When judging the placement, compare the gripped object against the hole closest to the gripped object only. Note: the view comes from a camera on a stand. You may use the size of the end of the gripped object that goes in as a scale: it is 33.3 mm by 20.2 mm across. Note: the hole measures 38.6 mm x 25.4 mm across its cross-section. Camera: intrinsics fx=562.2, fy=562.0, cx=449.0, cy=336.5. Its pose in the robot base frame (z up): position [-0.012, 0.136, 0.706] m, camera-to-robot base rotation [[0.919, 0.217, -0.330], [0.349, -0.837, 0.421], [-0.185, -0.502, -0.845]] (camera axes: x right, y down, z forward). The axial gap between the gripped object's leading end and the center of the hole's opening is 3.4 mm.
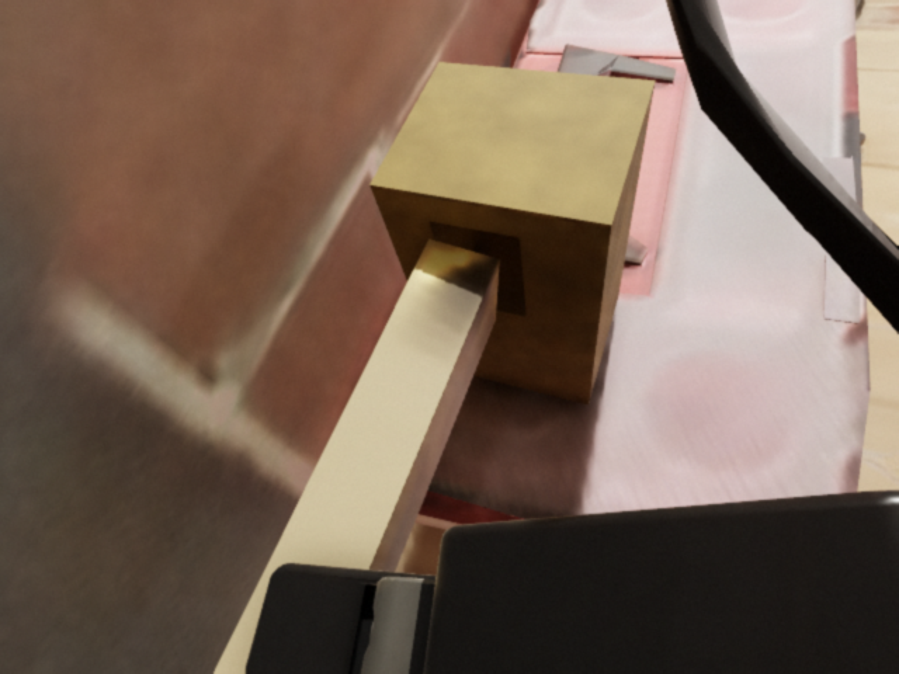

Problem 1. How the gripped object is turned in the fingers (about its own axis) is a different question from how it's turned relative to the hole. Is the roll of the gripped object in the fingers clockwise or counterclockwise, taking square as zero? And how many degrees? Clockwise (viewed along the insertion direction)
clockwise, 17.1 degrees
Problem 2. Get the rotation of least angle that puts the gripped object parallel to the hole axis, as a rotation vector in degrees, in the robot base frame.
[1, 0, 1]
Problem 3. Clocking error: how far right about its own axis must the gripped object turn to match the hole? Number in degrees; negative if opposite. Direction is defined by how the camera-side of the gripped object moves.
-7.3
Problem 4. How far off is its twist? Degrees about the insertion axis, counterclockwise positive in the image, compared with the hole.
-7.3
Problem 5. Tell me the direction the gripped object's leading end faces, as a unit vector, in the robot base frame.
[0.01, 1.00, -0.01]
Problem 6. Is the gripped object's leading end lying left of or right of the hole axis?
left
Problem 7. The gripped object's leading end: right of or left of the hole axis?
left
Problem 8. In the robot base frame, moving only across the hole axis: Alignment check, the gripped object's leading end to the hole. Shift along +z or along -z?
+z
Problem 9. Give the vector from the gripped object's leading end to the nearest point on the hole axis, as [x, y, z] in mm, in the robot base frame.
[4.1, 0.0, 1.6]
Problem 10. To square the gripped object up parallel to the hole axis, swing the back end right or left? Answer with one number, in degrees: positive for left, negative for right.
-0.8
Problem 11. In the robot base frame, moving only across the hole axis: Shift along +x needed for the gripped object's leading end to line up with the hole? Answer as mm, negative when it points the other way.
+4.1
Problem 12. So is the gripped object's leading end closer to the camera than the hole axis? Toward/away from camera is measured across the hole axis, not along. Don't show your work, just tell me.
no
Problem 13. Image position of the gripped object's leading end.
(465, 282)
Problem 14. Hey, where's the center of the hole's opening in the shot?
(481, 272)
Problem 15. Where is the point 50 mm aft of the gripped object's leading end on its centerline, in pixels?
(396, 436)
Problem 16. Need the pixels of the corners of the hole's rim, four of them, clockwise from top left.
(428, 221), (519, 237), (526, 317), (451, 300)
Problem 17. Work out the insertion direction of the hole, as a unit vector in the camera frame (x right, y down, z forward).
[0.35, -0.84, 0.42]
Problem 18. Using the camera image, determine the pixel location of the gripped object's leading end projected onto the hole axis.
(477, 282)
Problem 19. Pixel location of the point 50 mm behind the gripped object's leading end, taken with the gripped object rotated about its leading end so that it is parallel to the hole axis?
(399, 437)
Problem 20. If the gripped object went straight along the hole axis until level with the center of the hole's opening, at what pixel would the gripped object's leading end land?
(469, 273)
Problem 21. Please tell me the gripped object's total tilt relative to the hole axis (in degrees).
0.9 degrees
